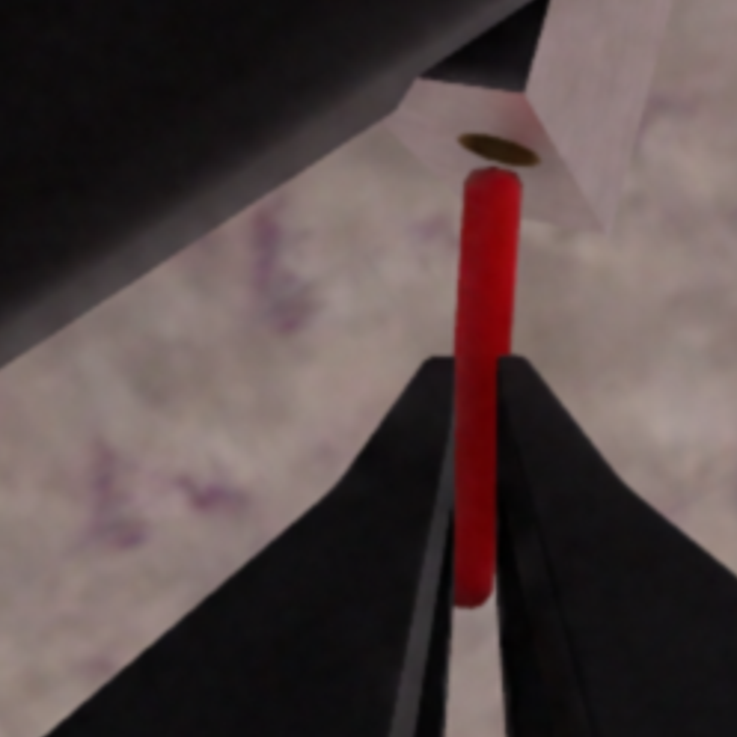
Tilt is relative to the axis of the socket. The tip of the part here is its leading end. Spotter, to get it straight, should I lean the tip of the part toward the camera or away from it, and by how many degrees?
Away from the camera, 15°

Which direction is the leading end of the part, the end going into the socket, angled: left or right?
left

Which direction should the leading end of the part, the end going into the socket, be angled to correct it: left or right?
right

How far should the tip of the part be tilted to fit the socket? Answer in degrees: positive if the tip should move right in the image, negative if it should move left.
+12°

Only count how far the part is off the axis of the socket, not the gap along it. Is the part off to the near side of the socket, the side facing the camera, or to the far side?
near
